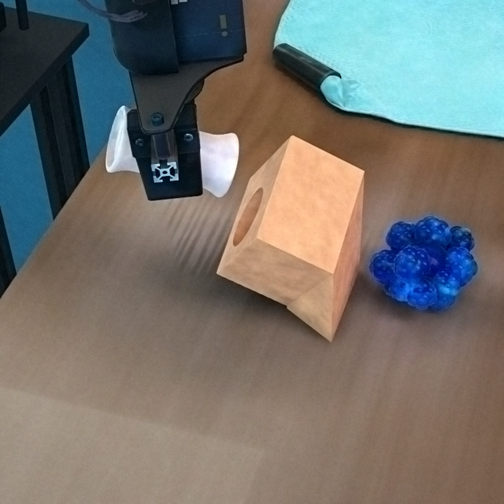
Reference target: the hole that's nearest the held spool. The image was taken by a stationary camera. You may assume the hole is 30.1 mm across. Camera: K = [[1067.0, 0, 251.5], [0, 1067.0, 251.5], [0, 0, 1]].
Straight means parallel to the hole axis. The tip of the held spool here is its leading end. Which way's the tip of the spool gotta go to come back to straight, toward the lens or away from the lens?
Toward
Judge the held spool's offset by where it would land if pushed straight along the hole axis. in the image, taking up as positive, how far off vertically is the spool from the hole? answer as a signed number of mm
+17.1 mm
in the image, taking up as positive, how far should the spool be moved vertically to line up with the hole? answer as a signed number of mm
-17.1 mm
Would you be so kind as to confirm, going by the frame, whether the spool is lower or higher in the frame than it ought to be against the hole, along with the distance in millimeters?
Higher, 17.1 mm
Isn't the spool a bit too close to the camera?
Yes
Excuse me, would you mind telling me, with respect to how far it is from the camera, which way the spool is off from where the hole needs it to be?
Too near the camera
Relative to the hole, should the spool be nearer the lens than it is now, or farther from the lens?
Farther
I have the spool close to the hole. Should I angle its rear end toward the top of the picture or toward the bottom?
Top
